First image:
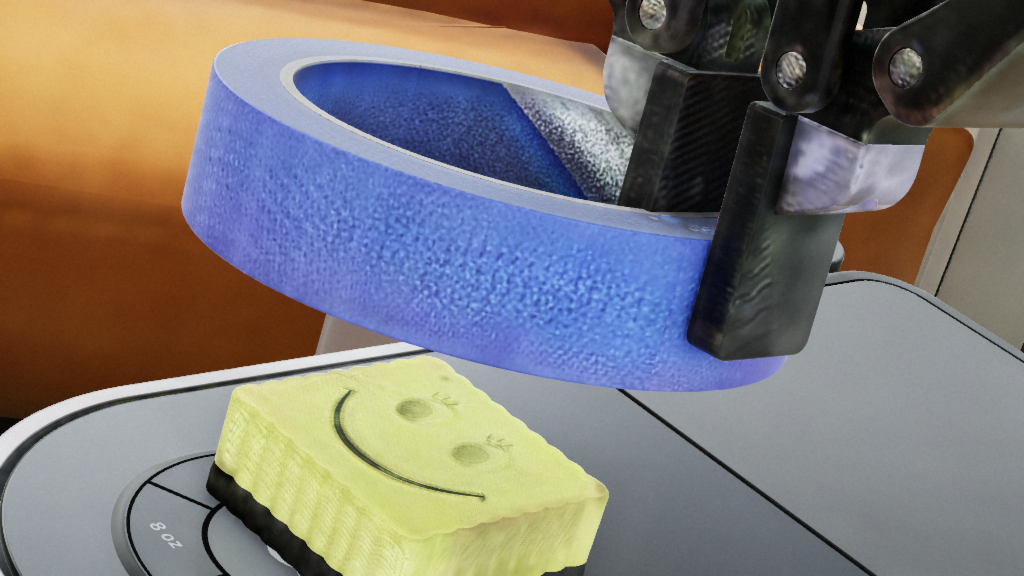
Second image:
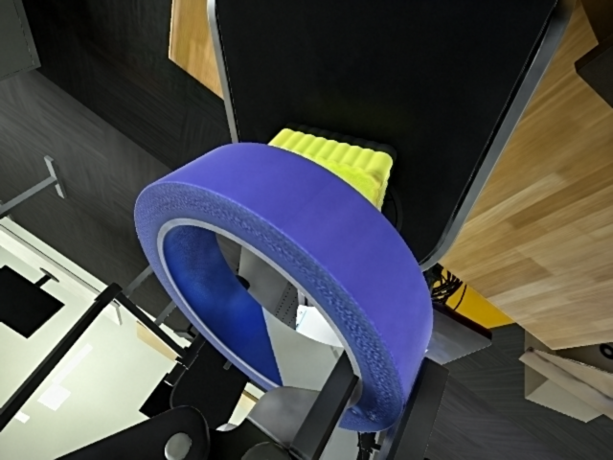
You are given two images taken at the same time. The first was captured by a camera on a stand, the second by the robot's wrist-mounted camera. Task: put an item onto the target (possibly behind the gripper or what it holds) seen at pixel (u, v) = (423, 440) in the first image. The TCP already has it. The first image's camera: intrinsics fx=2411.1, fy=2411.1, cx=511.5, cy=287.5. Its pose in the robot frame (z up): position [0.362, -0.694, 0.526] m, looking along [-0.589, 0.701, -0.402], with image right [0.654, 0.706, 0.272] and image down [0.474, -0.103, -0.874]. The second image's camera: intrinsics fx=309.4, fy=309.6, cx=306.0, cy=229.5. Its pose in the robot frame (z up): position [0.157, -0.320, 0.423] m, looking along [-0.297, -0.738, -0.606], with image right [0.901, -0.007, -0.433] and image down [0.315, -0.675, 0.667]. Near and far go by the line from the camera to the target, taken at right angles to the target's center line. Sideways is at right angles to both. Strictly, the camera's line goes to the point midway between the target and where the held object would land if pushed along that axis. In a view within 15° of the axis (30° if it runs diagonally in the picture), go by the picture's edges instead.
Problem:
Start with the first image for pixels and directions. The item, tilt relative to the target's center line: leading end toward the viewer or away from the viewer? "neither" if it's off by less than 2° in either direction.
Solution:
toward
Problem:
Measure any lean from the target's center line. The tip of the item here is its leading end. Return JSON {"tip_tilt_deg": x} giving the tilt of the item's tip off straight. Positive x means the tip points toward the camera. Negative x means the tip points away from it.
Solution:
{"tip_tilt_deg": 8.3}
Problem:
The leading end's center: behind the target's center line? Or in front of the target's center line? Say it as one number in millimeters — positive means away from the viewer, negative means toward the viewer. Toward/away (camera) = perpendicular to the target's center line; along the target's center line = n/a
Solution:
-5.1
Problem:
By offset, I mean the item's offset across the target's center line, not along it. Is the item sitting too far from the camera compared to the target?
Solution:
No
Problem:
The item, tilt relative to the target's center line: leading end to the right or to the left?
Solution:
right
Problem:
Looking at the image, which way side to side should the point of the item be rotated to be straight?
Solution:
Left
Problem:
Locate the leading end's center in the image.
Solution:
(487, 271)
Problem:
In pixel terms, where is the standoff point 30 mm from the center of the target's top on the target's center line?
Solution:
(468, 289)
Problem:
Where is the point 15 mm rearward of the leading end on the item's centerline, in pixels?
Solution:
(509, 185)
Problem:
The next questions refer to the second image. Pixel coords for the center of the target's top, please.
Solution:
(318, 205)
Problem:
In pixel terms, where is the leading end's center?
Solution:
(290, 274)
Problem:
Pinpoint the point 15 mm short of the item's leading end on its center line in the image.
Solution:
(265, 303)
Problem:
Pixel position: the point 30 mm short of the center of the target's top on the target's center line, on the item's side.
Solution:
(286, 254)
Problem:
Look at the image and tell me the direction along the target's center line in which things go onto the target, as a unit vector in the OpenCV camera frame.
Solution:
[0.43, -0.67, 0.61]
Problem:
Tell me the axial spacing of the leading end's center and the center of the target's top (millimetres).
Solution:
36.4
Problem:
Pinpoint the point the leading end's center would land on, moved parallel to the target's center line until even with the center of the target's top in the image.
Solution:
(328, 213)
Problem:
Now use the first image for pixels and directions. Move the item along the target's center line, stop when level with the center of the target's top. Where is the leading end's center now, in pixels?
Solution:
(430, 457)
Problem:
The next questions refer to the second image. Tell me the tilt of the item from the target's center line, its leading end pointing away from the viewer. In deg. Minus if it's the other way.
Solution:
2.1
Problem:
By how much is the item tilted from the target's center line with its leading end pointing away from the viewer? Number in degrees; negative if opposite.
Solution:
2.1
